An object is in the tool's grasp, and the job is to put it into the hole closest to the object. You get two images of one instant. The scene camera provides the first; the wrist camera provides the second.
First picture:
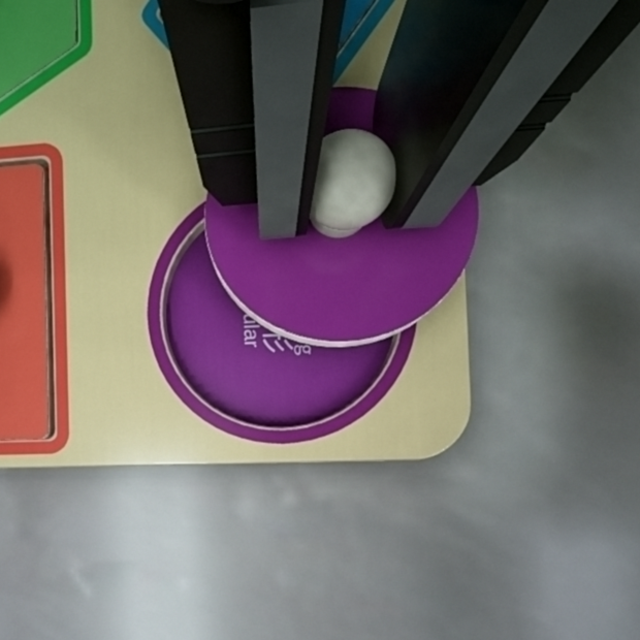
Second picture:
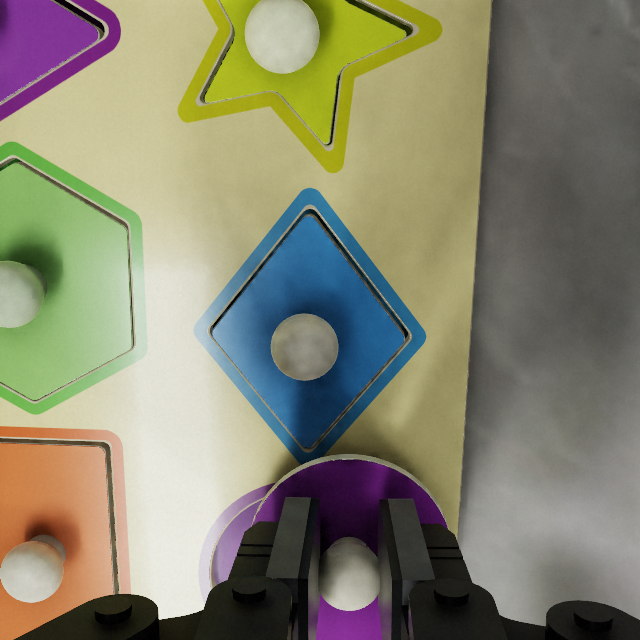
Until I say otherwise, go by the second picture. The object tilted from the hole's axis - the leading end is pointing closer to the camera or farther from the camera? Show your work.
Leading end at (349, 550)
10 mm back along its center line: (349, 573)
If it were straight, that would be at (348, 578)
The difference has a component of 4.3 px closer to the camera
At about 4.49 px/mm, that's 4.3 / 4.49 = 1.0 mm
Its back end leans asin(1.0 / 10) = 6° that way, so its leading end points farther from the camera
Answer: farther

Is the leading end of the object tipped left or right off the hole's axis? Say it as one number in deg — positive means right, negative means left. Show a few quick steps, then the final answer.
Leading end at (349, 550)
10 mm back along its center line: (349, 573)
If it were straight, that would be at (348, 578)
The difference has a component of 0.3 px right
At about 5.09 px/mm, that's 0.3 / 5.09 = 0.1 mm
Its back end leans asin(0.1 / 10) = 1° that way, so its leading end points left
Answer: -1

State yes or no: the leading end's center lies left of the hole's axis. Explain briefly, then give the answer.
Leading end at (349, 550), hole at (306, 579)
Gap along the axis ≈ 7.7 mm
Pushed straight in, it lands at (350, 531)
Its miss has a component of 39.0 px right
Scale that way ≈ 4.52 px/mm
Offset = 39.0 / 4.52 = 8.6 mm
Answer: no

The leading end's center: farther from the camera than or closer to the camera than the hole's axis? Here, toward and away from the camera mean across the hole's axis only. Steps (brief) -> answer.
The second picture: leading end at (349, 550), hole at (306, 579)
The first picture: leading end at (335, 220), hole at (278, 309)
Let g be the gap along the axis, d the offset away from the second picture's camera, and s the offset to the right in the second picture
s ≈ 8.6 mm
In the second picture it looks -6.9 mm out along the axis: 0.55 g + 0.83 d - 0.04 s = -6.9
In the first picture it looks 14.8 mm out along the axis: 0.21 g - 0.98 d + 0.04 s = 14.8
Solving: g = 7.8 mm, d = -13.1 mm
Answer: closer
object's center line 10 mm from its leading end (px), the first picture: (345, 184)
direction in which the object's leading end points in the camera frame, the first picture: [0.08, 0.11, 0.99]
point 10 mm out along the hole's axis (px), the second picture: (303, 607)
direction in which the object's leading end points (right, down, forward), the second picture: [0.05, -0.16, 0.99]
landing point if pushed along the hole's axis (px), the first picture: (329, 237)
